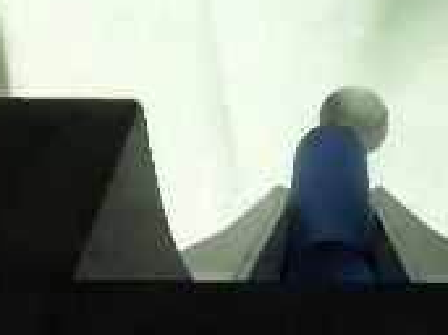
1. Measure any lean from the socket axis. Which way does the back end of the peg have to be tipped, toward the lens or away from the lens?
Away from the lens

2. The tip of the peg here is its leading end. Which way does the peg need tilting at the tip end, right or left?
Right

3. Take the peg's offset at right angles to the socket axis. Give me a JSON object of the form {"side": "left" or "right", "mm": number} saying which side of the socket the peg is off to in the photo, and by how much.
{"side": "left", "mm": 4.2}

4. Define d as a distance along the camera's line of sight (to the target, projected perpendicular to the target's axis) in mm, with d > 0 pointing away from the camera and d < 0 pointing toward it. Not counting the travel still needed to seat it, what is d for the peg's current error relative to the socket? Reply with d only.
-4.9

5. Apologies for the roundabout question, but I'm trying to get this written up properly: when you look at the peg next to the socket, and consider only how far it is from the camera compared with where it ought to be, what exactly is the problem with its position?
It's too close to the camera
